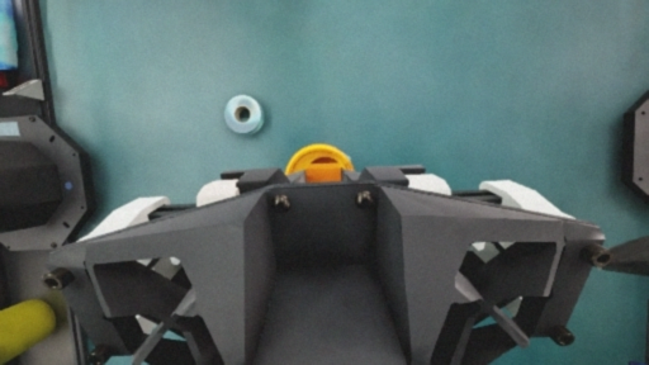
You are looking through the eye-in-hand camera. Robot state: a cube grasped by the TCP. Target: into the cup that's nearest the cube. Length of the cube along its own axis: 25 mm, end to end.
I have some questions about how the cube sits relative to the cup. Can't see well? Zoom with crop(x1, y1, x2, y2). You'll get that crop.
crop(270, 100, 400, 230)
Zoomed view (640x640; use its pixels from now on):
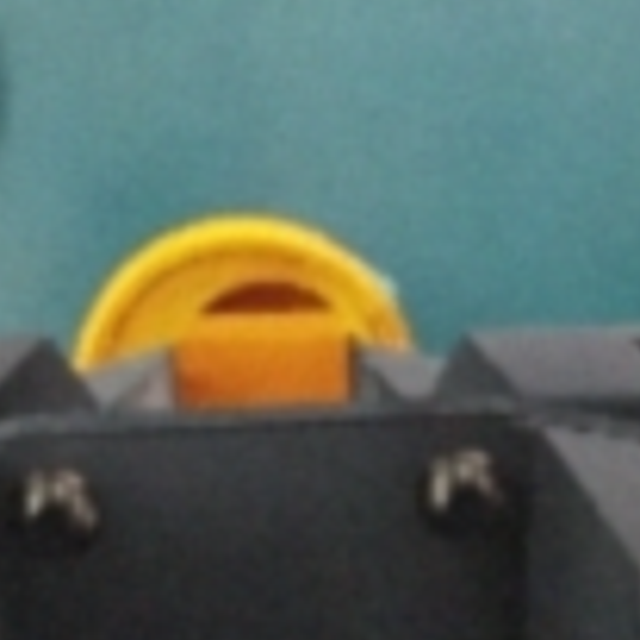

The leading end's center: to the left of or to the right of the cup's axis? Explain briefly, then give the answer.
Leading end at [267, 387], cup at [242, 399]
Gap along the axis ≈ 3.6 mm
Pushed straight in, it lands at [268, 386]
Its miss has a component of 26.9 px to the right
Scale that way ≈ 5.87 px/mm
Offset = 26.9 / 5.87 = 4.6 mm
Final answer: Right

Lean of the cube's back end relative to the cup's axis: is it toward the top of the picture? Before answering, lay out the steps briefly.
Leading end at [267, 387]
10 mm back along its center line: [266, 400]
If it were straight, that would be at [262, 391]
The difference has a component of 9.2 px toward the bottom of the picture
At about 6.42 px/mm, that's 9.2 / 6.42 = 1.4 mm
Its back end leans asin(1.4 / 10) = 8° that way, so its leading end points toward the top of the picture
Final answer: No

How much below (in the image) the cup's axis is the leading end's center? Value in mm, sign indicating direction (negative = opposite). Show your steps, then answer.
Leading end at [267, 387], cup at [242, 399]
Gap along the axis ≈ 3.6 mm
Pushed straight in, it lands at [268, 386]
Its miss has a component of 12.4 px toward the top of the picture
Scale that way ≈ 5.94 px/mm
Offset = 12.4 / 5.94 = 2.1 mm
Final answer: -2.1

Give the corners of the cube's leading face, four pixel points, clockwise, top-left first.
[189, 316], [339, 310], [343, 457], [197, 462]

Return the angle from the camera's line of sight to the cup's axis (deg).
7°

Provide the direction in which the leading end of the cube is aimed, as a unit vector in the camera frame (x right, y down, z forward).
[0.02, -0.21, 0.98]

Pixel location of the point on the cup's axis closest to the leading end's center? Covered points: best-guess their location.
[239, 400]
